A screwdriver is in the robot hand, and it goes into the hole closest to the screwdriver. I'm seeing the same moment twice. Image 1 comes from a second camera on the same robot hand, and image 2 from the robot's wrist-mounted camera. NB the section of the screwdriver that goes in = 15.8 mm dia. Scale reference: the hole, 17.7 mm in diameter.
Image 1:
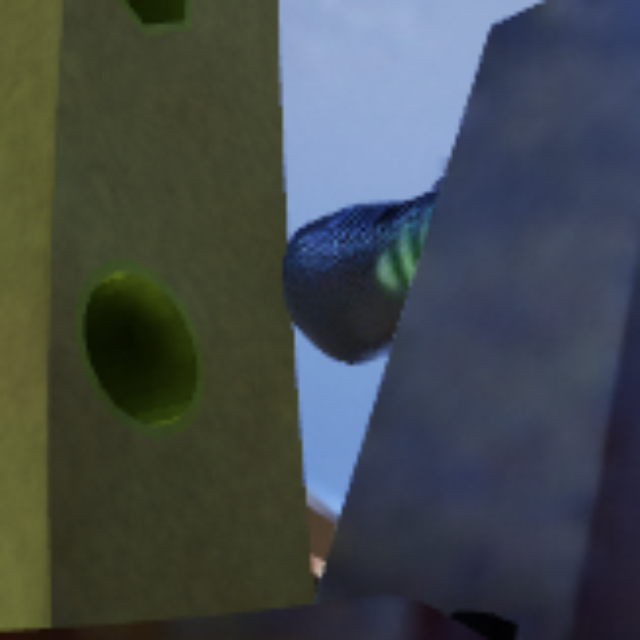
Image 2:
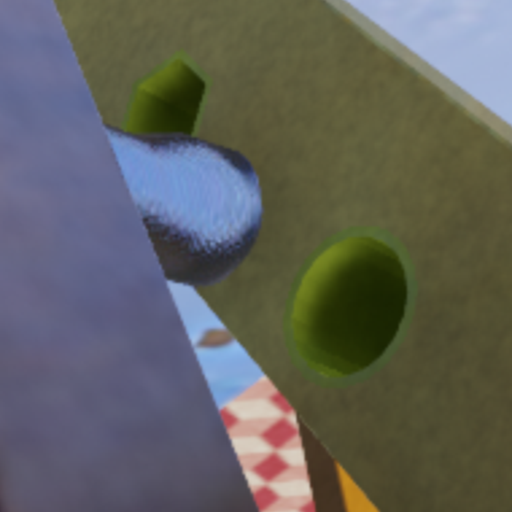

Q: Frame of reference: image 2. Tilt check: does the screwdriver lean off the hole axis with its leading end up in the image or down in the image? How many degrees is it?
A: 7.3 deg up
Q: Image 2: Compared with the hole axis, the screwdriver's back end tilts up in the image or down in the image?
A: Down
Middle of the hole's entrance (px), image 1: (142, 348)
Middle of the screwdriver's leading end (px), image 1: (320, 298)
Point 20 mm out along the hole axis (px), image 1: (278, 306)
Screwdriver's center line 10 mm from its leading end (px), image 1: (389, 274)
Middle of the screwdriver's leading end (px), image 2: (228, 221)
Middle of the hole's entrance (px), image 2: (347, 305)
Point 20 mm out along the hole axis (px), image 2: (237, 254)
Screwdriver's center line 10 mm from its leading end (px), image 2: (161, 202)
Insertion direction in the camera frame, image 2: [0.69, 0.35, 0.63]
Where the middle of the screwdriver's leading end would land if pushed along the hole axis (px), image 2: (357, 283)
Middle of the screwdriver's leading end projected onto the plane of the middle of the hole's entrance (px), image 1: (159, 348)
